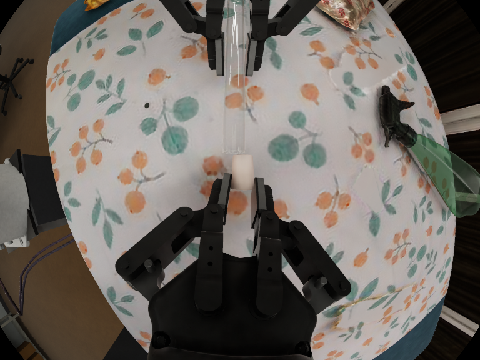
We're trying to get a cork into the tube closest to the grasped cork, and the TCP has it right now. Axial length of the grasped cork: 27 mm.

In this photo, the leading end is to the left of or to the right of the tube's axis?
right

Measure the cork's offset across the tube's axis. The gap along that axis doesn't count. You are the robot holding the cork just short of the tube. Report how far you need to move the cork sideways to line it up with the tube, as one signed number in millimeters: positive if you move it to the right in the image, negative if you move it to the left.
-7.5 mm

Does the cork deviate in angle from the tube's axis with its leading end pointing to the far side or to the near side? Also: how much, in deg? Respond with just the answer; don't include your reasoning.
near side, 2°

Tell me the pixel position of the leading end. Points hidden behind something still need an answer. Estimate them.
(242, 155)

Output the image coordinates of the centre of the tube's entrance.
(233, 152)

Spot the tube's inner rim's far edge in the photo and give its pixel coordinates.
(233, 153)

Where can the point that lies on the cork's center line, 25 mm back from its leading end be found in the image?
(242, 186)

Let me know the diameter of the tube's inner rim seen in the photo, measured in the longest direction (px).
20 px

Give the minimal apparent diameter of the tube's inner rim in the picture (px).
2 px

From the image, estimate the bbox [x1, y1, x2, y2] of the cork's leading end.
[232, 154, 253, 155]

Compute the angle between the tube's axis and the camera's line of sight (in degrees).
84°

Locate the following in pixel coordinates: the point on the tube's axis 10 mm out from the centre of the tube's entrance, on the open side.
(233, 164)

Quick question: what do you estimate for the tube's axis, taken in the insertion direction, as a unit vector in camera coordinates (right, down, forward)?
[0.00, -1.00, -0.03]

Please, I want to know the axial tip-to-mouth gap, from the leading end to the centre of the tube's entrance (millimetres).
3.3 mm

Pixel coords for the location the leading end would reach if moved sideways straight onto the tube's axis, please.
(233, 156)

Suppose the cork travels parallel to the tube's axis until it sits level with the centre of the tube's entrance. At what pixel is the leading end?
(242, 151)
